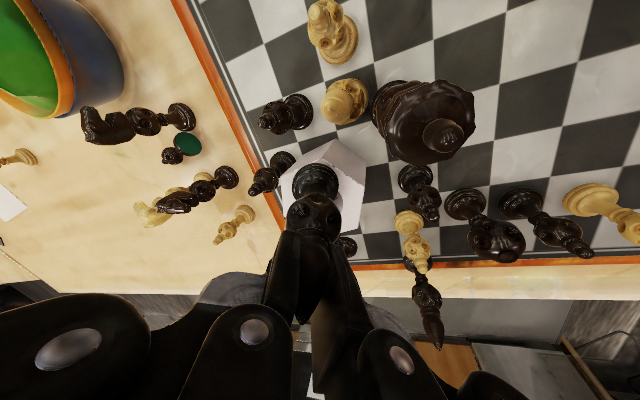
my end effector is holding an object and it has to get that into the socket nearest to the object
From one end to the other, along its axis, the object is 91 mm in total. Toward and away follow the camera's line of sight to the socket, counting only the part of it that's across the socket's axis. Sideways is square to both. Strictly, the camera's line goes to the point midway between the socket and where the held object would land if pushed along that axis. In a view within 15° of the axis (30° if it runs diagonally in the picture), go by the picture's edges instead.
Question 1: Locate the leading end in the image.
[316, 184]

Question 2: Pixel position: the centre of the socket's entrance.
[319, 203]

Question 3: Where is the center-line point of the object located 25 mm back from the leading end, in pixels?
[314, 202]

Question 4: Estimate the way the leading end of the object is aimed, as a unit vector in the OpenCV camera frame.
[0.01, -0.47, 0.89]

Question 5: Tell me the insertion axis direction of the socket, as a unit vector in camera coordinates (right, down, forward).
[0.22, -0.49, 0.84]

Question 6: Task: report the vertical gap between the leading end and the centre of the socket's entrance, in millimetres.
4.9

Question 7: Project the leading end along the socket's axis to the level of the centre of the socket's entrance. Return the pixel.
[317, 181]

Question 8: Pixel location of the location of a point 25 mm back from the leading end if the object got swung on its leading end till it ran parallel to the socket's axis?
[305, 203]

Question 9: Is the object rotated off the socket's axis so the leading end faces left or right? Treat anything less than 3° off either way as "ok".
left

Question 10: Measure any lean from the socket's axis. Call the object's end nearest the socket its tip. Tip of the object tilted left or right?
Left

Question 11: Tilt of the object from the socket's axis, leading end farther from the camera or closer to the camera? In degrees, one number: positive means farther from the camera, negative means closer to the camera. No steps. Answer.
+7

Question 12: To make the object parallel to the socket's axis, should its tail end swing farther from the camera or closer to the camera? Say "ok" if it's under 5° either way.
farther

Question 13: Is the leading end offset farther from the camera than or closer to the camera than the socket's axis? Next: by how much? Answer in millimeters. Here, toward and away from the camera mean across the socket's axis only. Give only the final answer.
15.5 mm closer
